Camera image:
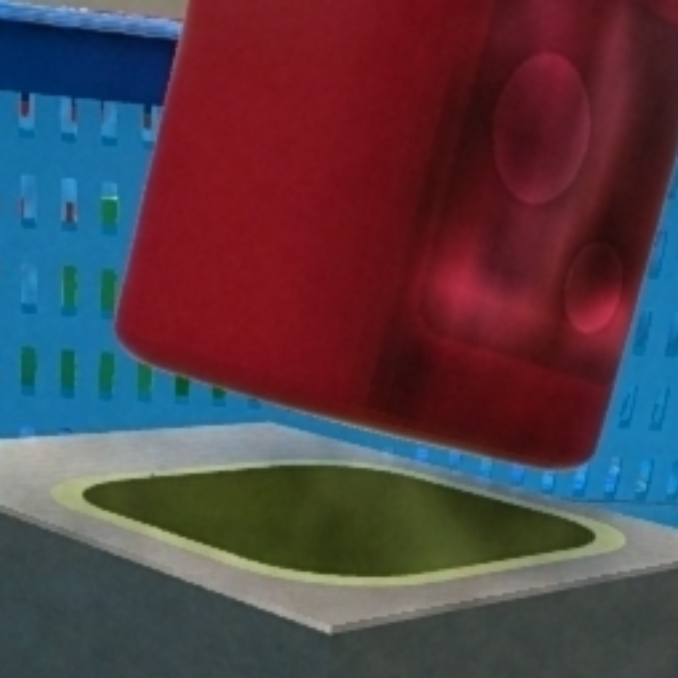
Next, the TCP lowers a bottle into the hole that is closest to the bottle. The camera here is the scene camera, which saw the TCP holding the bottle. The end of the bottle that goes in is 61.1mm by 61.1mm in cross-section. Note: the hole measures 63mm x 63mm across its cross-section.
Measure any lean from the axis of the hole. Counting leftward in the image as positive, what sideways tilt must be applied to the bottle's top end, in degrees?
10°

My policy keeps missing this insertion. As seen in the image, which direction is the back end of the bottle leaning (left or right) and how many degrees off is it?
Right, 10 degrees

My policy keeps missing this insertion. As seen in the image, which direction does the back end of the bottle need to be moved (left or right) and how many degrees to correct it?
Left, 10 degrees

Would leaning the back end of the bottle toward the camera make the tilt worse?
No

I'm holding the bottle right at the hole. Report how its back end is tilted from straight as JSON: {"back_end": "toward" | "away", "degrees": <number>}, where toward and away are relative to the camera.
{"back_end": "away", "degrees": 7}

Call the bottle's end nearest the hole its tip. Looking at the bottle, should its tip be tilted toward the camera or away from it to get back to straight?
away

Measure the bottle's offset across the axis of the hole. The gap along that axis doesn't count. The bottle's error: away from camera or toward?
Away from the camera.
